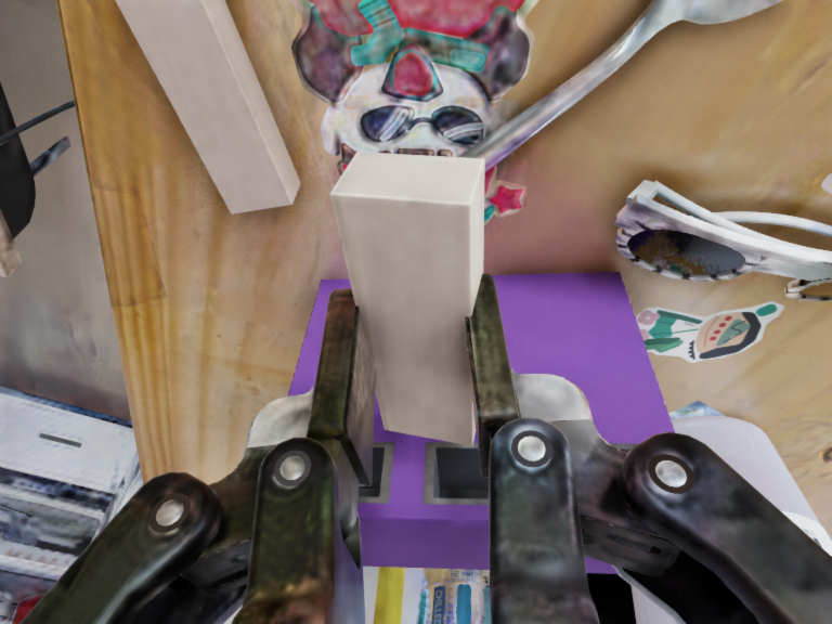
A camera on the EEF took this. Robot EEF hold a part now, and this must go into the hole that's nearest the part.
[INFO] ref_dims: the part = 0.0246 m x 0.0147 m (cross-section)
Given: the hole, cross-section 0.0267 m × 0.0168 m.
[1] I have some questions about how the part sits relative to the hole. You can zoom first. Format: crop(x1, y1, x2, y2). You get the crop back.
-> crop(160, 164, 620, 624)
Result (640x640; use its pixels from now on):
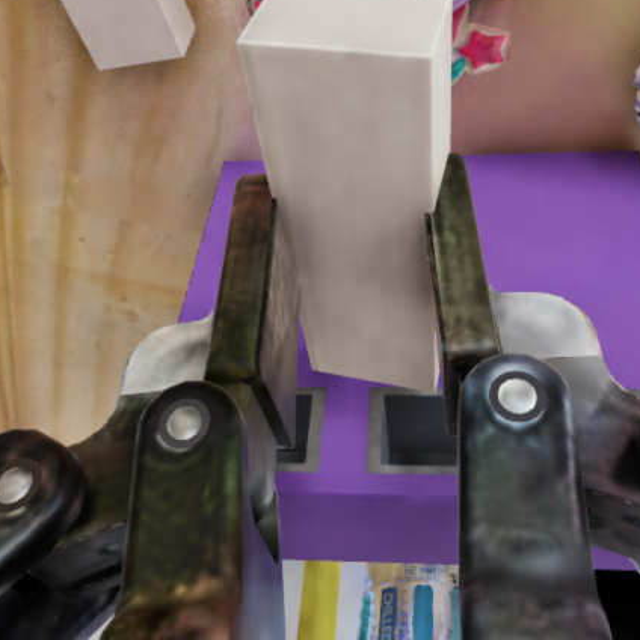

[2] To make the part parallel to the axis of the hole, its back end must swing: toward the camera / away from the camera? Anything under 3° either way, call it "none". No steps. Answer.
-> none

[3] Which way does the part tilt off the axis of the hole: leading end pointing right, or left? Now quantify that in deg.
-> 0°

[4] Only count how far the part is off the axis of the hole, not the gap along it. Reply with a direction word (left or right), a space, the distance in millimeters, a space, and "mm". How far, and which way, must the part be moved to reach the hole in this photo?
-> right 11.9 mm

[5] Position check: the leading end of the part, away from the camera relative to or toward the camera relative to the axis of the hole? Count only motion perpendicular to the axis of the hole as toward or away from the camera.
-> away

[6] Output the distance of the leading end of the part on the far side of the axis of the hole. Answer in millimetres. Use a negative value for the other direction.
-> 3.4

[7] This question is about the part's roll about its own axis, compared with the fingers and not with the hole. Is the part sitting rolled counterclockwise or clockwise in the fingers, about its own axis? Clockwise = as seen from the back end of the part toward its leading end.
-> clockwise

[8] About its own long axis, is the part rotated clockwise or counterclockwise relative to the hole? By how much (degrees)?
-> 11° clockwise

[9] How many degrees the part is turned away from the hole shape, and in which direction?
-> 11° clockwise

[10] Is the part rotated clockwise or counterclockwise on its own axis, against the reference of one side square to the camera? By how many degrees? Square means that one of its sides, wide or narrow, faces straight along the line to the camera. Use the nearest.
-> 18° clockwise
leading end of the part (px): [380, 350]
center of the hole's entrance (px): [441, 429]
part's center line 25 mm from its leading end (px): [372, 270]
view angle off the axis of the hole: 28°
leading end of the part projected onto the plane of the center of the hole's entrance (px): [387, 417]
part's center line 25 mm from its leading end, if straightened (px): [372, 268]
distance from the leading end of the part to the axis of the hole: 12.3 mm
